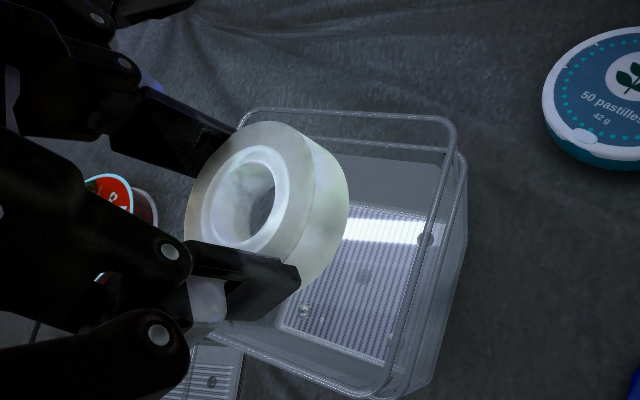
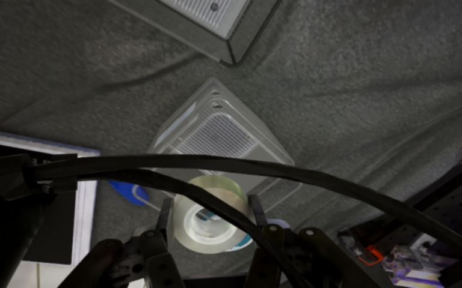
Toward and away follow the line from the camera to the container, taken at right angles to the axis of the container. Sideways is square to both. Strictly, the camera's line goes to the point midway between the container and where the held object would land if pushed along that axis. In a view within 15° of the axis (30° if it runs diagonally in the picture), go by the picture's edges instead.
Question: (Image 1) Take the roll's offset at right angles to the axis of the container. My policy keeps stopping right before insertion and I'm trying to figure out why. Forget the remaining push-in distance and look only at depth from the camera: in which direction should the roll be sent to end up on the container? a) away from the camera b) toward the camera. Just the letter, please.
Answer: a
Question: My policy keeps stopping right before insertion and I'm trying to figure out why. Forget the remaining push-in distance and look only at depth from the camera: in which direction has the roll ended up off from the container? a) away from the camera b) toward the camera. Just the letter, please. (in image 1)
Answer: b
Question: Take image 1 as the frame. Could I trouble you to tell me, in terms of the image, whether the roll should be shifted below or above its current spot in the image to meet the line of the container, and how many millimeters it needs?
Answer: Above, 2.3 mm
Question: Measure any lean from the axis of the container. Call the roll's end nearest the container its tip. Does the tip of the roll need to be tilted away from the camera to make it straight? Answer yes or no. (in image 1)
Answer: yes
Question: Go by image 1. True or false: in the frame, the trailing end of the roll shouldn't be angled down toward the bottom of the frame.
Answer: True
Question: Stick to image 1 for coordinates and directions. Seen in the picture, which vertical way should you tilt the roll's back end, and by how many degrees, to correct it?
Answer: Up, 11.0°
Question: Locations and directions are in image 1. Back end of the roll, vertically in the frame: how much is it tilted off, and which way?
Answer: 11.0°, down
